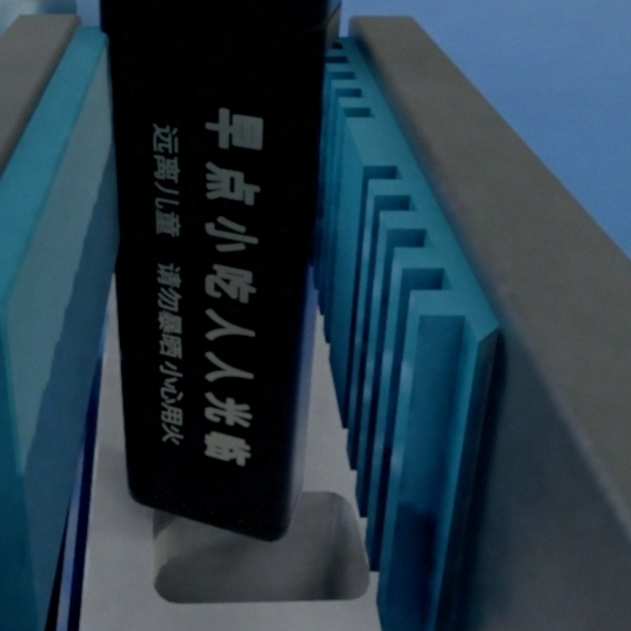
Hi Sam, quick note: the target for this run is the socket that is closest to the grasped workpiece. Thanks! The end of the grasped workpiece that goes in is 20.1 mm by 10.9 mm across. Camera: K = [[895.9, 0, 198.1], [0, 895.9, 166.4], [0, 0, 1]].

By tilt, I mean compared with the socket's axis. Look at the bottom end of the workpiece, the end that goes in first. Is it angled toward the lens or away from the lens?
away
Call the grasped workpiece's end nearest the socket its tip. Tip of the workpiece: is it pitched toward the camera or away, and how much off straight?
Away, 2°
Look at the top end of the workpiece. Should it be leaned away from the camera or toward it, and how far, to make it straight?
Away from the camera, 2 degrees
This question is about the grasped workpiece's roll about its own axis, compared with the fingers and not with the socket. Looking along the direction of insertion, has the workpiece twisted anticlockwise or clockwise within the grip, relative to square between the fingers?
clockwise
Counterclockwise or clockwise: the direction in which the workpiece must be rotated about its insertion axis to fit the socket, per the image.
counterclockwise
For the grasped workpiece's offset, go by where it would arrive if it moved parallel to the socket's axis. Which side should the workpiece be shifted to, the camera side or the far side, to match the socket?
The camera side, 5.3 mm.
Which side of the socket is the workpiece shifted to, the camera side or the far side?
The far side, 5.3 mm.
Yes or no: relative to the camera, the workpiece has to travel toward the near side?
Yes
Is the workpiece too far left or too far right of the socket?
left
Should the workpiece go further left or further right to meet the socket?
right
